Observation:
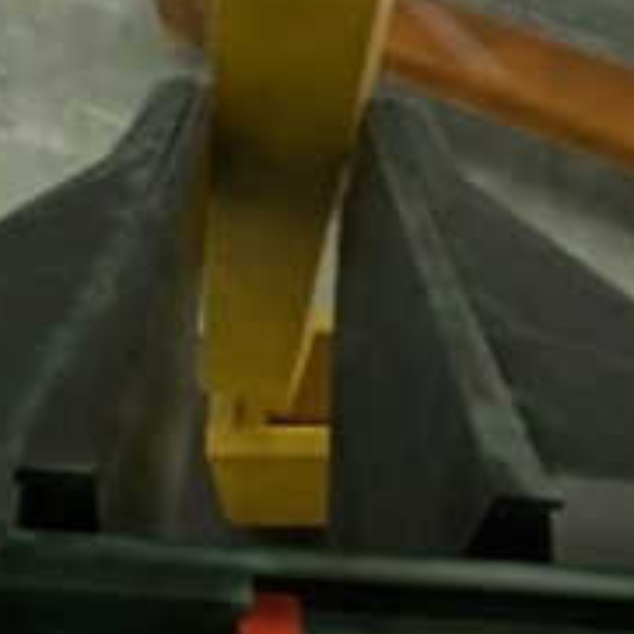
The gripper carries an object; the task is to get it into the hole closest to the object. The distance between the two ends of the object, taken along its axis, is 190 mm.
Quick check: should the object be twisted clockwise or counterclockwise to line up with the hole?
counterclockwise
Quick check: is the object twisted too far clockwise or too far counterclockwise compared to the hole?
clockwise
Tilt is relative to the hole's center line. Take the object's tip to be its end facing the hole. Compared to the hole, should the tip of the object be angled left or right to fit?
Right.
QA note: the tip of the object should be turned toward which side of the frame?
Right
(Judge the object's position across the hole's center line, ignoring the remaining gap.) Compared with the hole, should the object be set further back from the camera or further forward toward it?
Further forward
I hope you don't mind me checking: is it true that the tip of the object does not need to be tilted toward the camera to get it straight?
No
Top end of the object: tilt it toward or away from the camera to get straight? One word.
away
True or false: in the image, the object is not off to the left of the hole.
False
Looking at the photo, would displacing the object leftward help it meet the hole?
No
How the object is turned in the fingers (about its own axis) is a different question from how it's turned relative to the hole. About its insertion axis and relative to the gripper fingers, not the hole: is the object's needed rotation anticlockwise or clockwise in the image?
anticlockwise
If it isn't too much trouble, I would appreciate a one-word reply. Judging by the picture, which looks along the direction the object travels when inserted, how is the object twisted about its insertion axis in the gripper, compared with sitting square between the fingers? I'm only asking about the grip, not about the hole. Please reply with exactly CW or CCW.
CW
